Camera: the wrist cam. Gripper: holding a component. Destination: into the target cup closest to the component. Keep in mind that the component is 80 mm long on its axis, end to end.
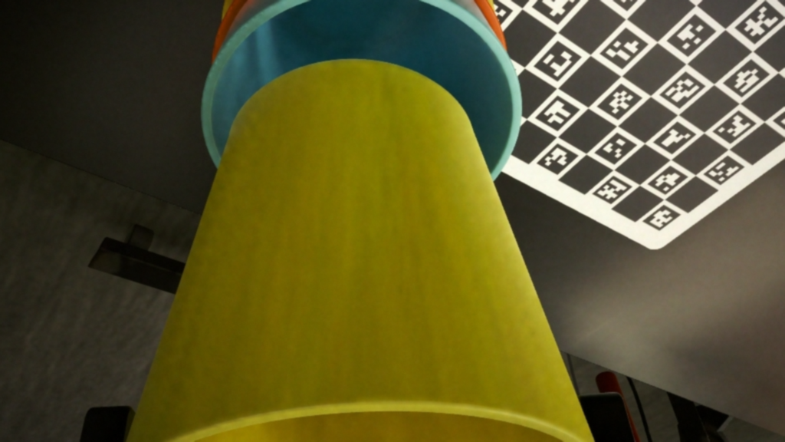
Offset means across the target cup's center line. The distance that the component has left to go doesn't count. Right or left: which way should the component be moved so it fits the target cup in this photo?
right

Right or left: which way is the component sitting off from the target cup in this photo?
left

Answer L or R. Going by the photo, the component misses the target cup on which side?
L

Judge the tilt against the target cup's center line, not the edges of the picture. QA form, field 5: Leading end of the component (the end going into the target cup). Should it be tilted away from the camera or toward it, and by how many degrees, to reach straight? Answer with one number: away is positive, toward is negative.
5°

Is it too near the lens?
No

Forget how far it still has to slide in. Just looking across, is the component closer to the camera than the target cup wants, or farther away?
farther away

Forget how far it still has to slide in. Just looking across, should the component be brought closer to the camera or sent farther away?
closer
